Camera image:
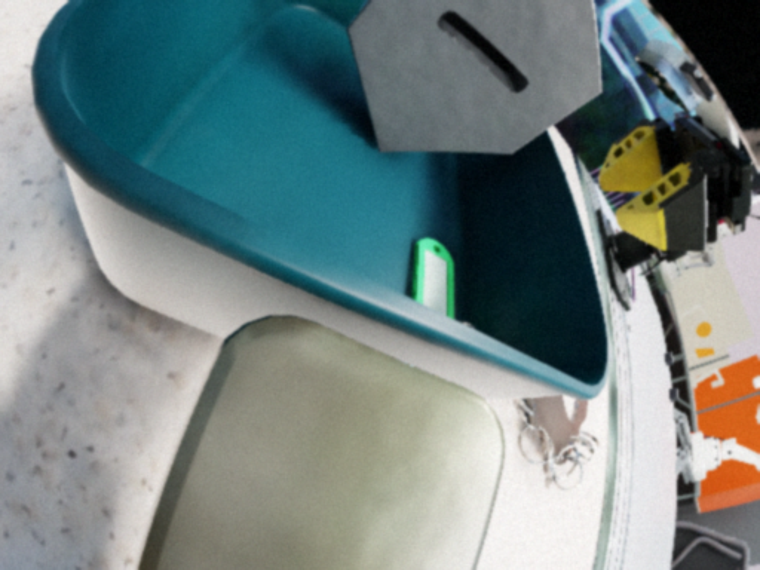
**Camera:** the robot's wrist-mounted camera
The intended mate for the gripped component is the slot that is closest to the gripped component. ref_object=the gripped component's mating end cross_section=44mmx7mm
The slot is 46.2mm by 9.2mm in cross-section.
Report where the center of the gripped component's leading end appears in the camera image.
[393, 359]
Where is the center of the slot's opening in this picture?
[485, 53]
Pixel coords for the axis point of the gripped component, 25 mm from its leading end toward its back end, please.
[337, 533]
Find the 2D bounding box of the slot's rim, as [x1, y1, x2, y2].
[438, 11, 527, 92]
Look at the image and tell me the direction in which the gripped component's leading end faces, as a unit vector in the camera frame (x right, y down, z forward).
[0.29, -0.82, 0.49]
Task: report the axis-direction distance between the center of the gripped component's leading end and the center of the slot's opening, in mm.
121.1 mm
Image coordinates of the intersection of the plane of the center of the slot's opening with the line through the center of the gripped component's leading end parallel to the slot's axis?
[417, 37]
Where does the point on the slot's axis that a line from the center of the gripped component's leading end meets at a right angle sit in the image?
[560, 375]
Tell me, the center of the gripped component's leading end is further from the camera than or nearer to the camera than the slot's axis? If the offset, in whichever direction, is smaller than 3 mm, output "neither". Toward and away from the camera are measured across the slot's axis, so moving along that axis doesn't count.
Nearer
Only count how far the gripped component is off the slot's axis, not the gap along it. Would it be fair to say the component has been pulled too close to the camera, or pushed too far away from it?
pulled
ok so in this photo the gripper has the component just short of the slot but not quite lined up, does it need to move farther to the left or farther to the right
farther to the right
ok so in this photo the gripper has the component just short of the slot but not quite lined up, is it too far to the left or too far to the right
too far to the left
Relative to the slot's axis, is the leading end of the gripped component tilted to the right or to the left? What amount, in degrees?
Right, 10 deg
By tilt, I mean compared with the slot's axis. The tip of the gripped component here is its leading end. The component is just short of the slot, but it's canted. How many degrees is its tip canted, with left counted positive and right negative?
-10°
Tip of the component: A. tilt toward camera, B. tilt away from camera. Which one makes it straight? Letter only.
A
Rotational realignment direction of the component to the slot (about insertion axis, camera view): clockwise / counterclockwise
clockwise
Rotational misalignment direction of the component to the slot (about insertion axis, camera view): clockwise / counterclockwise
counterclockwise
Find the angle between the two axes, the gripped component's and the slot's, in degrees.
11 deg
